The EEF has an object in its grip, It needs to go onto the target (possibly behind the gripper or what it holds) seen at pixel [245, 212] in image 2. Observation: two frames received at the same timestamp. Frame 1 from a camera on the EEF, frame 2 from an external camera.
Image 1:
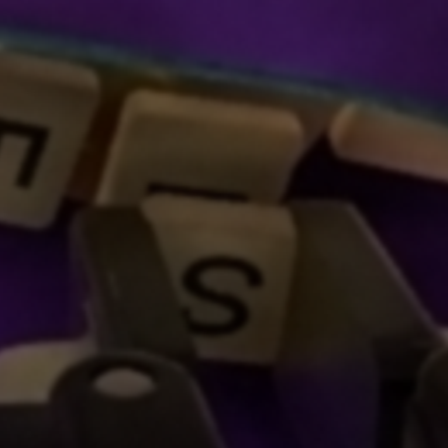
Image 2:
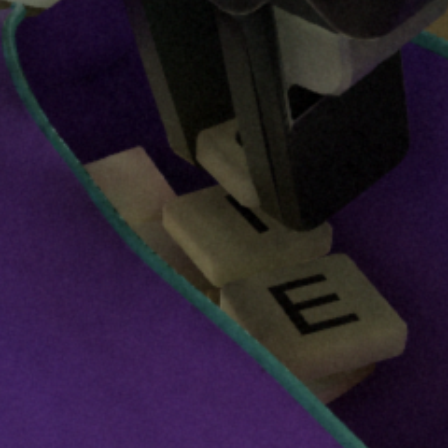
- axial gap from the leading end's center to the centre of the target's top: 5.3 mm
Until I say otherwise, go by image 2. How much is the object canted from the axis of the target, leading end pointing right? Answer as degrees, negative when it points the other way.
-3
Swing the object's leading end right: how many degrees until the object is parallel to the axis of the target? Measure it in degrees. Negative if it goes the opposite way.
3
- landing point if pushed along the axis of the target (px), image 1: (202, 235)
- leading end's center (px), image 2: (272, 164)
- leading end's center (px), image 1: (210, 266)
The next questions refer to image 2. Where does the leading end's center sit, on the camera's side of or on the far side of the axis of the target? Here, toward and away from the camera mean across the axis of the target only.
far side
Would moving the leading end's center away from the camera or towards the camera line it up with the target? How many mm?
4.2 mm towards
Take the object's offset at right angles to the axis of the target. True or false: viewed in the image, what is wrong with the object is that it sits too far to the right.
True
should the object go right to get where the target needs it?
no
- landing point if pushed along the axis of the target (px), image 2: (270, 195)
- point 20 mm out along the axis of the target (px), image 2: (249, 87)
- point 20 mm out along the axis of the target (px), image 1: (228, 320)
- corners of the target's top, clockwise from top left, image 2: (159, 199), (272, 163), (337, 226), (216, 265)
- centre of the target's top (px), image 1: (197, 195)
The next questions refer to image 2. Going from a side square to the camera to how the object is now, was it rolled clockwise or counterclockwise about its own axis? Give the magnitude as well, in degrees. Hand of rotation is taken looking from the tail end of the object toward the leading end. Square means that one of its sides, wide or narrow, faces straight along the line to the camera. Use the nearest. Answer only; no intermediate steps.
32° counterclockwise
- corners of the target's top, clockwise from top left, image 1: (132, 110), (309, 134), (257, 273), (90, 253)
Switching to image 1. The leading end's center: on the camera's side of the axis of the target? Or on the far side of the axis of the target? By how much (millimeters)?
5.5 mm to the far side
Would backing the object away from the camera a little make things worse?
Yes
